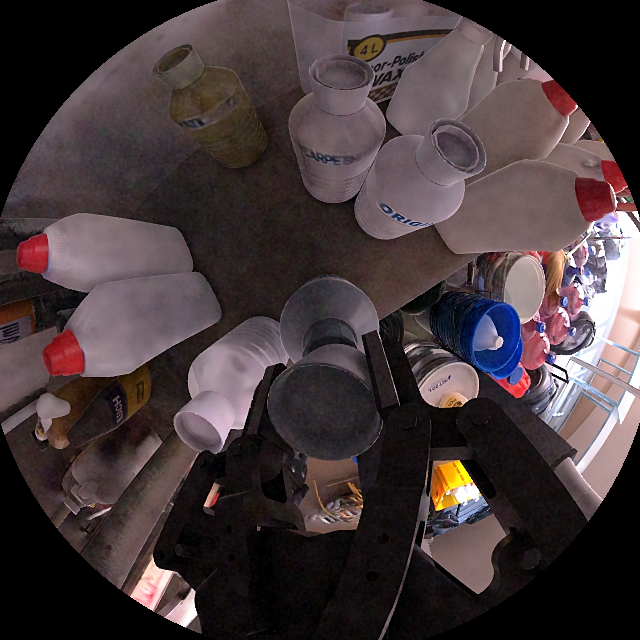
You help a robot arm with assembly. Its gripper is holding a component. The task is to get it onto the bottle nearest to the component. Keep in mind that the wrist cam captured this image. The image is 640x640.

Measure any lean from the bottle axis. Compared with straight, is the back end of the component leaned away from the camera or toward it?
Toward the camera
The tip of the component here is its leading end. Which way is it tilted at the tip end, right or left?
right
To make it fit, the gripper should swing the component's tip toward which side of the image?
Left
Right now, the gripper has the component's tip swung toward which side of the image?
Right
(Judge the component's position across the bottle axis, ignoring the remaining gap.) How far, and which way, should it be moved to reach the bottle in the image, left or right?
3 mm left
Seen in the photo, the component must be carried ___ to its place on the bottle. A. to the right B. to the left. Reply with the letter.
B
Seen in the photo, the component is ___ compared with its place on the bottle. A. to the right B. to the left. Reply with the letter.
A
